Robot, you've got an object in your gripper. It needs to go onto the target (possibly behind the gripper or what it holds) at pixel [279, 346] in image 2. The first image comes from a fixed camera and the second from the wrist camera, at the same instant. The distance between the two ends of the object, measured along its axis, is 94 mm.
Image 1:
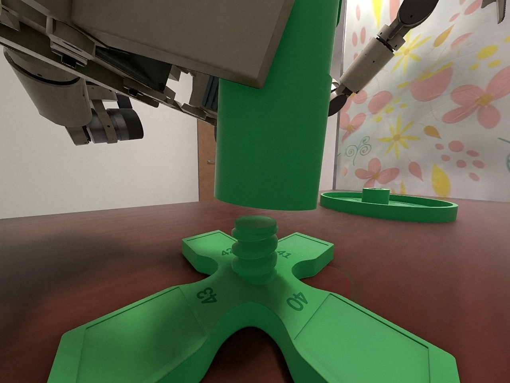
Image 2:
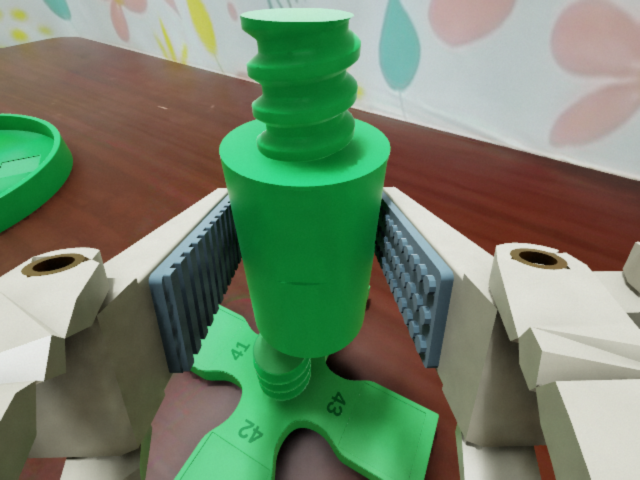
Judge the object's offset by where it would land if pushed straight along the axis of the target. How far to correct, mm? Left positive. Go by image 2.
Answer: 13.0 mm

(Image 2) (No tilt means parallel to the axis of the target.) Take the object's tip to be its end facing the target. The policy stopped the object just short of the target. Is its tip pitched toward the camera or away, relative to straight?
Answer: Its tip is pitched toward the camera.

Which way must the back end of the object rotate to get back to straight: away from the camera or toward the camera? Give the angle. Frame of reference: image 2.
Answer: Toward the camera, 4°

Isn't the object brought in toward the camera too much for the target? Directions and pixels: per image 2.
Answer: No

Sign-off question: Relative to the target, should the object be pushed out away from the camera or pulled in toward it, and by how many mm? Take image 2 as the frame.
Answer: In toward the camera, 7.4 mm

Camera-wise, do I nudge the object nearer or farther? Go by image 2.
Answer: nearer
